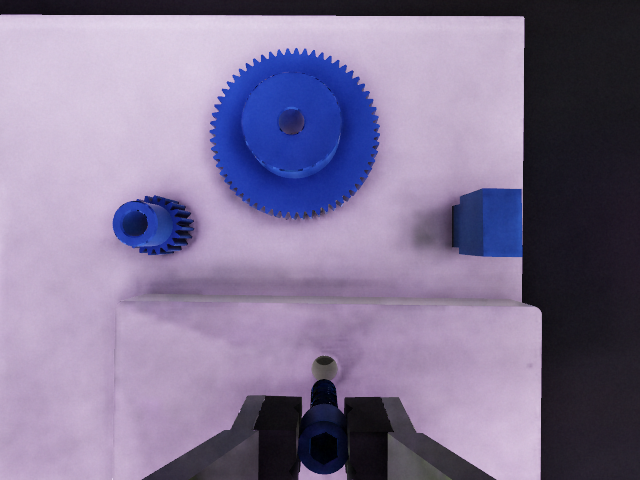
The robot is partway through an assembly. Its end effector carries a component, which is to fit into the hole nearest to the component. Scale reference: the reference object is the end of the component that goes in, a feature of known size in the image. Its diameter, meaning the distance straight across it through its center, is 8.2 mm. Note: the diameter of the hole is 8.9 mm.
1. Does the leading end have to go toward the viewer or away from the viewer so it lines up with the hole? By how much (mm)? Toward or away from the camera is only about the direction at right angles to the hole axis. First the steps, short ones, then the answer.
Leading end at [323, 390], hole at [324, 368]
Gap along the axis ≈ 6.5 mm
Pushed straight in, it lands at [323, 381]
Its miss has a component of 12.5 px away from the viewer
Scale that way ≈ 2.86 px/mm
Offset = 12.5 / 2.86 = 4.4 mm
Answer: 4.4 mm toward
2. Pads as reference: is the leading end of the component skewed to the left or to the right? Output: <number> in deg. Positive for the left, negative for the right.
0
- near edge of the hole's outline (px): [324, 355]
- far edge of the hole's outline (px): [324, 381]
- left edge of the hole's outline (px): [311, 368]
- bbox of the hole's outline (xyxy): [311, 355, 337, 381]
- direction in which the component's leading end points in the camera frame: [0.02, 0.02, 1.00]
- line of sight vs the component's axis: 26°
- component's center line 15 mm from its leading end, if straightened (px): [323, 418]
